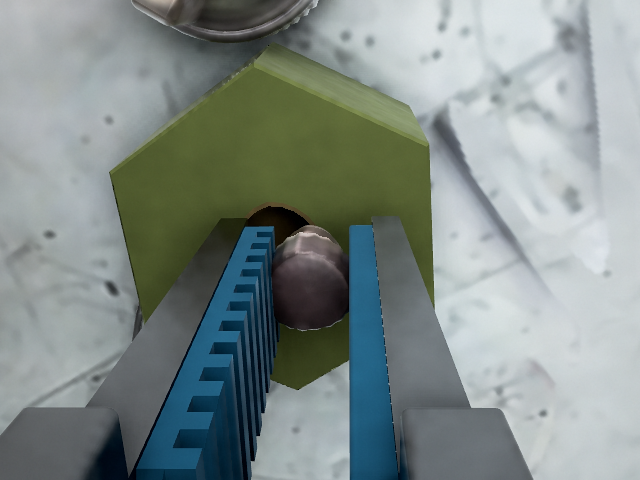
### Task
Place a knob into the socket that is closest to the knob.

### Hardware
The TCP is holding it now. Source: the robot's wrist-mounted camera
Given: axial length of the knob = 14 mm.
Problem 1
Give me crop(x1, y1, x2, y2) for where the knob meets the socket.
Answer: crop(210, 90, 490, 370)
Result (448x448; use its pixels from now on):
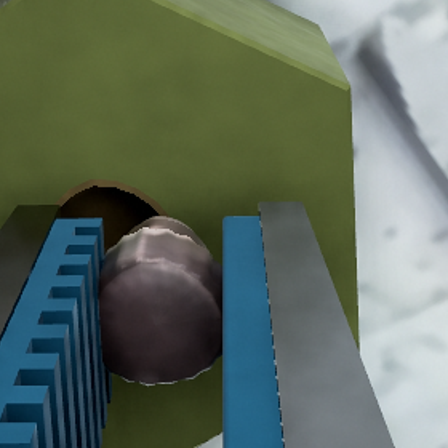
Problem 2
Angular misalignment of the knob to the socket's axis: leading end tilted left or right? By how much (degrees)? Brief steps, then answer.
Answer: Leading end at (164, 252)
10 mm back along its center line: (158, 301)
If it were straight, that would be at (159, 301)
The difference has a component of 0.9 px left
At about 12.21 px/mm, that's 0.9 / 12.21 = 0.1 mm
Its rear end leans asin(0.1 / 10) = 1° that way, so its leading end points right
Final answer: 1° right
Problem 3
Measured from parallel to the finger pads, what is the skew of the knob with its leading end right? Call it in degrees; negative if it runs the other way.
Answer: 0
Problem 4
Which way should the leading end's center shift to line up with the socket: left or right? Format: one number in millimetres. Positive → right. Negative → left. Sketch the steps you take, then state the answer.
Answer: Leading end at (164, 252), socket at (108, 248)
Gap along the axis ≈ 7.2 mm
Pushed straight in, it lands at (166, 223)
Its miss has a component of 53.7 px right
Scale that way ≈ 10.23 px/mm
Offset = 53.7 / 10.23 = 5.2 mm
Final answer: -5.2
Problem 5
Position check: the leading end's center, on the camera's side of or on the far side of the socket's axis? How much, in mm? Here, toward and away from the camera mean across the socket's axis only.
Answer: 3.6 mm to the camera's side
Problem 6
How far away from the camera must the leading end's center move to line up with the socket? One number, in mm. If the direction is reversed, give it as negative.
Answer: 3.6
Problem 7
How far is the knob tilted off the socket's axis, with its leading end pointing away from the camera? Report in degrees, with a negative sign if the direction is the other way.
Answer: 0
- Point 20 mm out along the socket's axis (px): (86, 345)
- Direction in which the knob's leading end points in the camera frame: [0.03, -0.39, 0.92]
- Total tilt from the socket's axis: 0°
